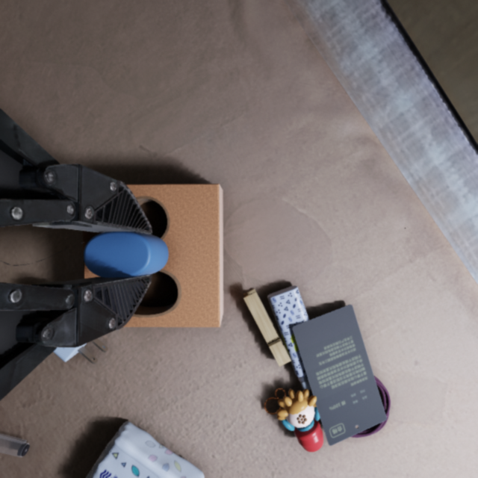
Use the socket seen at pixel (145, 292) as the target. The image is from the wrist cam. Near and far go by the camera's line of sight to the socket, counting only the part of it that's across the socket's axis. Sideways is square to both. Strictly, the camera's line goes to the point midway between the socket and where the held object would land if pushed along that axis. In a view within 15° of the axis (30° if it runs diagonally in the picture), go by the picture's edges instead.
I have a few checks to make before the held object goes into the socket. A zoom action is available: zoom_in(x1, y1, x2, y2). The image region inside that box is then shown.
zoom_in(0, 140, 230, 370)
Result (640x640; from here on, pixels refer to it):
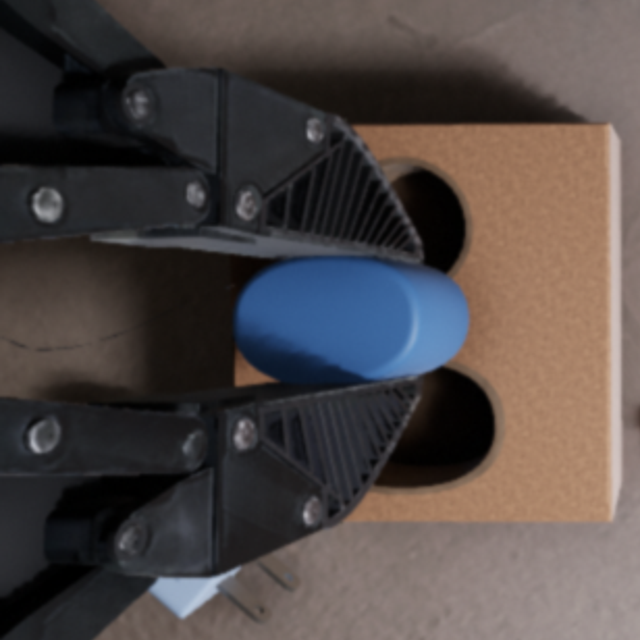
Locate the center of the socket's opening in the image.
(405, 425)
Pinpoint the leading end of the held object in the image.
(384, 319)
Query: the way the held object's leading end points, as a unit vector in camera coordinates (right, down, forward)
[0.04, 0.05, 1.00]
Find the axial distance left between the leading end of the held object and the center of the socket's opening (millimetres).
4.8
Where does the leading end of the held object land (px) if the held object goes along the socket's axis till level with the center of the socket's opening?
(391, 317)
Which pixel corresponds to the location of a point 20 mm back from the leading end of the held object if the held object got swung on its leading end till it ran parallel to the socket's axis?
(352, 328)
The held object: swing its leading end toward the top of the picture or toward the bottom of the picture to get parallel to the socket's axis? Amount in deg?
5° up
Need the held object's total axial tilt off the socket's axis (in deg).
5
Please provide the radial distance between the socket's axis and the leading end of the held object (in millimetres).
27.1
